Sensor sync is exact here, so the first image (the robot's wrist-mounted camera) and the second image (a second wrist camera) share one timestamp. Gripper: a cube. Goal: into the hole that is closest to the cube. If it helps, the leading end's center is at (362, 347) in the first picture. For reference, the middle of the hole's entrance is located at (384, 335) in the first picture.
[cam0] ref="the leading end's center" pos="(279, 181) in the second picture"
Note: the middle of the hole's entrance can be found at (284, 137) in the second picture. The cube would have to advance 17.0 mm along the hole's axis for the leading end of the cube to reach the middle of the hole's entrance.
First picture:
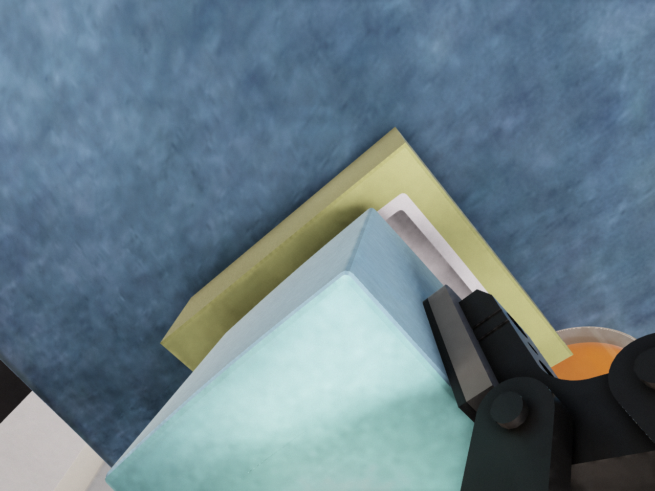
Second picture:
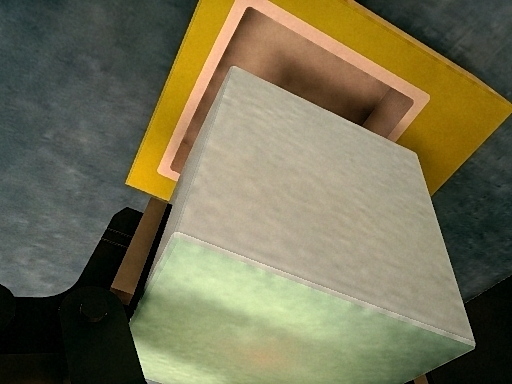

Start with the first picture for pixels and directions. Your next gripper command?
Tilt the cube's back end 5 degrees right and 8 degrees away from the camera, pivoting on its leading end. Twist it 2 degrees clockwise, as seen from its back end. Shift the cube 8 mm right and 7 mm away from the camera. Then push it straight in.
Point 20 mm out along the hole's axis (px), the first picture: (388, 368)
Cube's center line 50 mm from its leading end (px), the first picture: (348, 448)
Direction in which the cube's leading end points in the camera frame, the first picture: [0.15, -0.26, 0.96]
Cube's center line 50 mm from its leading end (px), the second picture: (269, 292)
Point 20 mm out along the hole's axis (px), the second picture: (287, 162)
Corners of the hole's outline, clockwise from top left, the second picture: (245, 3), (416, 101), (312, 231), (168, 169)
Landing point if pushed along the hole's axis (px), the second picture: (278, 159)
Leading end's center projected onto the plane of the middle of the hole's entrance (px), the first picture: (361, 321)
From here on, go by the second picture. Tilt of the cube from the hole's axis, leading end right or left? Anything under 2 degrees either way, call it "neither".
Right
